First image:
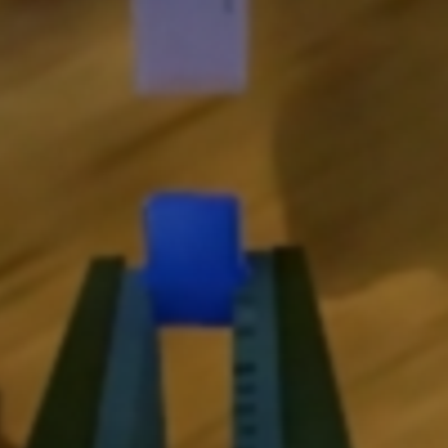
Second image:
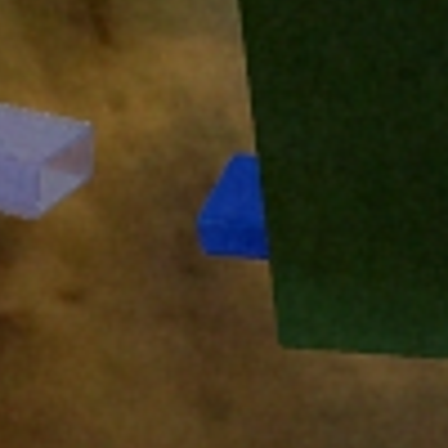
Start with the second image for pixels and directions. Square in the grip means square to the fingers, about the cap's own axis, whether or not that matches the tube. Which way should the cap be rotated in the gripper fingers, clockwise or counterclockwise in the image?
Clockwise
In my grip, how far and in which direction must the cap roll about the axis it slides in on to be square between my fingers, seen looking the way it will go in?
10° clockwise
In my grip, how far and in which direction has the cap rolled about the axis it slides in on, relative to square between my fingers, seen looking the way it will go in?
10° counterclockwise
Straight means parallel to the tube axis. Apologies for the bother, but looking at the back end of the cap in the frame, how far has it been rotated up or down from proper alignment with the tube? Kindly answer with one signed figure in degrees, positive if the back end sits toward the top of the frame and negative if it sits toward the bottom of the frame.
+9°
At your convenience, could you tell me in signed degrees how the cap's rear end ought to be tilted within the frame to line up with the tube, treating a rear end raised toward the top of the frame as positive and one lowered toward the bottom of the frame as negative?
-9°
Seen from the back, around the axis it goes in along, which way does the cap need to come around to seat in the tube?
Clockwise
